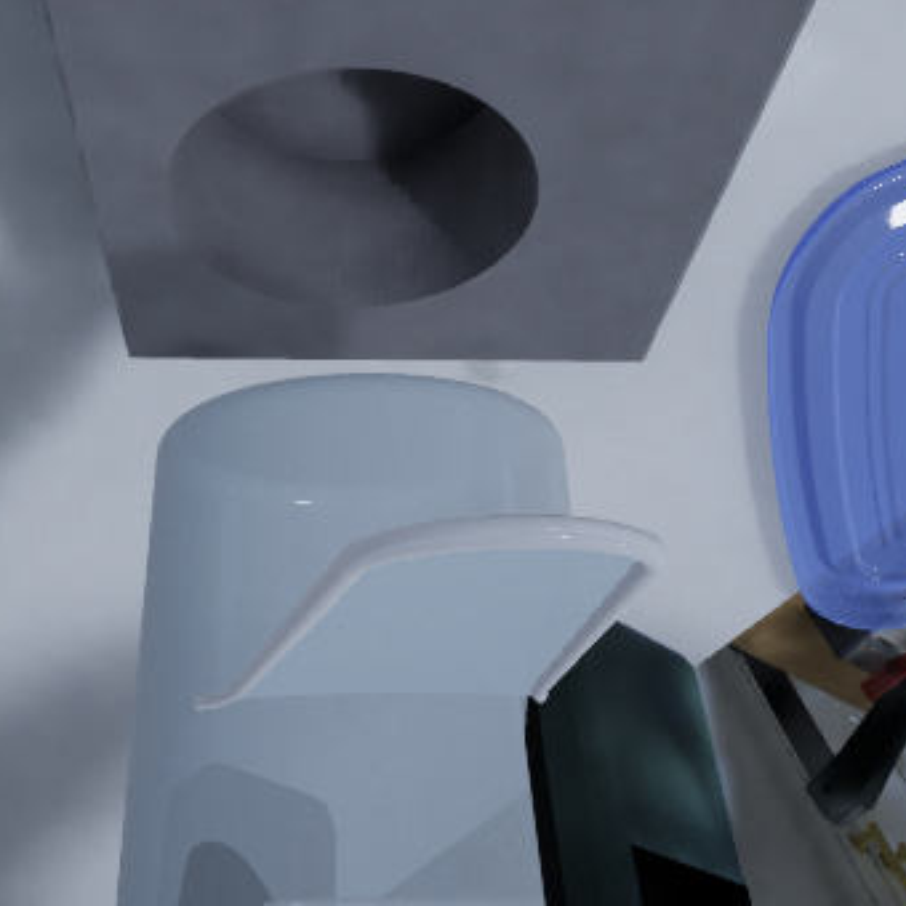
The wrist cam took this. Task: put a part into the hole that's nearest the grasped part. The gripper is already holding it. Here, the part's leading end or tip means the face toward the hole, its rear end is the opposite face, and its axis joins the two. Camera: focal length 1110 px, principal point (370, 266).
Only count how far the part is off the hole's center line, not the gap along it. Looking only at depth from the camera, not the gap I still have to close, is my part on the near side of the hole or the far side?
It's on the far side.

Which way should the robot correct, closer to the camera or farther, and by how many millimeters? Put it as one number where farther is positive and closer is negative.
-3.3 mm

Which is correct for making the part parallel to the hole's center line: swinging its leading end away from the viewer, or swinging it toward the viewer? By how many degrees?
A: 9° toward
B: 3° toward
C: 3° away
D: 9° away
D

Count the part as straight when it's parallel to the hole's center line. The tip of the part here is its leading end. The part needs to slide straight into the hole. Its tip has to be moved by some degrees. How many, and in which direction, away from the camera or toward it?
9 degrees, away from the camera.
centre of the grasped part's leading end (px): (360, 437)
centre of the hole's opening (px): (352, 204)
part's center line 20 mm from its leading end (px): (362, 619)
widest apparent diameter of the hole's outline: 375 px
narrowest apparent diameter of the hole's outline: 238 px
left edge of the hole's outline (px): (165, 207)
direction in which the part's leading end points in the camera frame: [-0.02, -0.89, 0.45]
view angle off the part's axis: 72°
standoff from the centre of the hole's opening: 31.5 mm
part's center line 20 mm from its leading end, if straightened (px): (363, 611)
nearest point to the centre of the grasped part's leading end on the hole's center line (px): (355, 423)
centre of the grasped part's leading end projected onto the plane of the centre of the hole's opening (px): (356, 220)
